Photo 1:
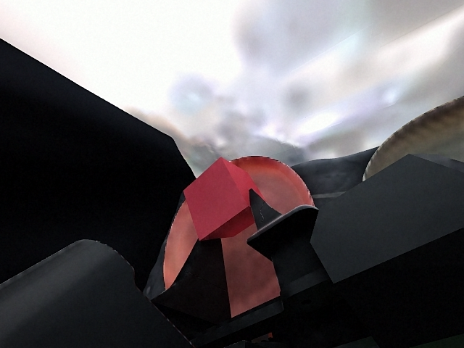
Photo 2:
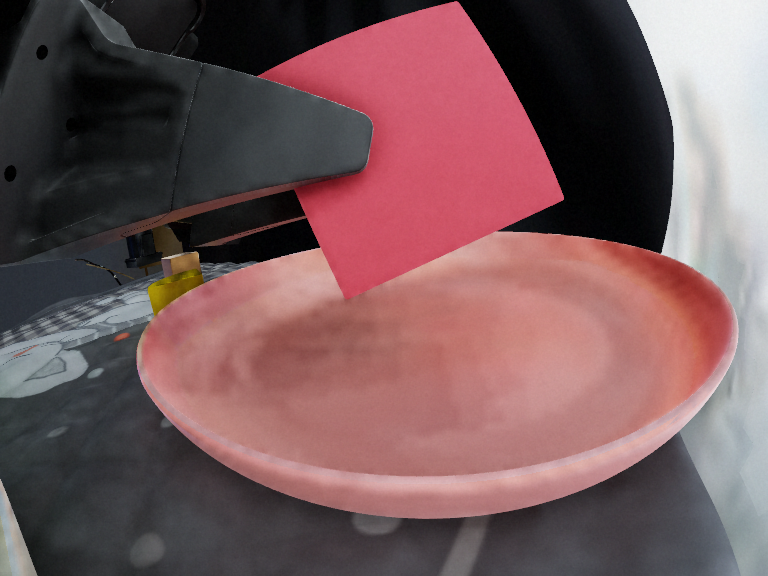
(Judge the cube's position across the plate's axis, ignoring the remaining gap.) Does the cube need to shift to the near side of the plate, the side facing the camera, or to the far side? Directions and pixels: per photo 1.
far

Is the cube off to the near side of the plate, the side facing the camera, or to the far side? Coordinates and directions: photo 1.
near

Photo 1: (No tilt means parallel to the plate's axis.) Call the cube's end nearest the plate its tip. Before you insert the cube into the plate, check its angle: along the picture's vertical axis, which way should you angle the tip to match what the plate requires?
Down

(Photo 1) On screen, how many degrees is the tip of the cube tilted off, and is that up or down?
15.6°, up

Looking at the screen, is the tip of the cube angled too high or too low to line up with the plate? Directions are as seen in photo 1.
Too high

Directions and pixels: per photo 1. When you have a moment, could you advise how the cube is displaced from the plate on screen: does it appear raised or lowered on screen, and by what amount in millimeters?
Raised, 26.9 mm

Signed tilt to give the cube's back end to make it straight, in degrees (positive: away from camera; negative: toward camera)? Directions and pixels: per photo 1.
+13.6°

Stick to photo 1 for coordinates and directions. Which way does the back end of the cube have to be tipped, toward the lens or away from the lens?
Away from the lens
